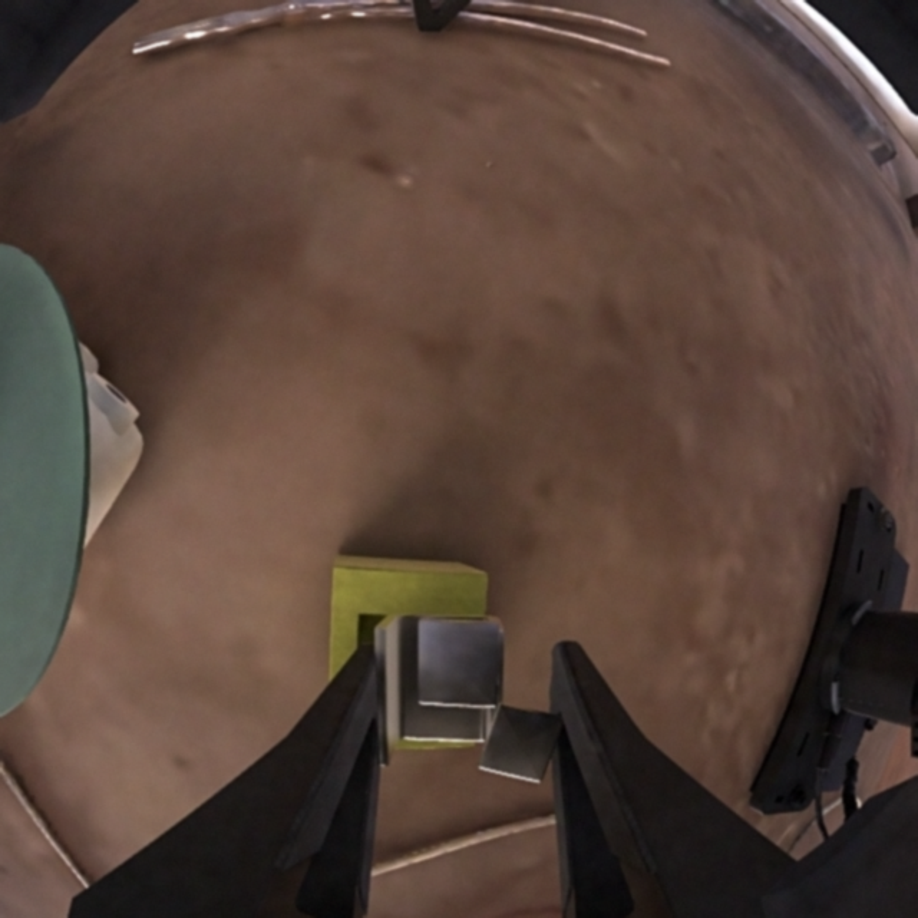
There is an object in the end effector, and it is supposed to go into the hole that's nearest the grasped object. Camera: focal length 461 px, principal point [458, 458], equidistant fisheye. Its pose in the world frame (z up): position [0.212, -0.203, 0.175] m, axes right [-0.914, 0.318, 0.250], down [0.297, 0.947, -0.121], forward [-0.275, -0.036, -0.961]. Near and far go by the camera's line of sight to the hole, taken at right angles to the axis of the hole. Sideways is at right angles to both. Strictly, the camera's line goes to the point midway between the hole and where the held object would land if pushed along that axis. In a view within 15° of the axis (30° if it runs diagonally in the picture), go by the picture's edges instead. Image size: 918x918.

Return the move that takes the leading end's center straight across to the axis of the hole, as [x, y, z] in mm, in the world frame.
[7.5, 0.9, 0.0]

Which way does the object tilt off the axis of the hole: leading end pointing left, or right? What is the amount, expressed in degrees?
Right, 13°

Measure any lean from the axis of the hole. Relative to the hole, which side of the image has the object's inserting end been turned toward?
Right

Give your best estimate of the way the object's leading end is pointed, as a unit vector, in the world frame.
[-0.24, 0.13, -0.96]

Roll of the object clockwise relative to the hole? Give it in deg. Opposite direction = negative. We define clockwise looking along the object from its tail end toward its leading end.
-3

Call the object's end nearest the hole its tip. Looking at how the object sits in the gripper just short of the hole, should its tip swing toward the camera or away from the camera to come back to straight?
Its tip should swing 9° toward the camera.

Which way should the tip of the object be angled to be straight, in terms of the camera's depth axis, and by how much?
Toward the camera, 9°
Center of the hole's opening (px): [406, 674]
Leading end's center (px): [443, 678]
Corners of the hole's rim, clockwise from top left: [358, 613], [460, 616], [452, 727], [355, 727]
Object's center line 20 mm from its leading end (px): [437, 707]
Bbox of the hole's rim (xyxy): [355, 613, 460, 727]
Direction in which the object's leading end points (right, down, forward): [0.02, 0.17, 0.98]
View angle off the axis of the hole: 21°
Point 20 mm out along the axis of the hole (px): [419, 702]
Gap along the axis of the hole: 13.8 mm
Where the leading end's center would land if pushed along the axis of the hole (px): [432, 661]
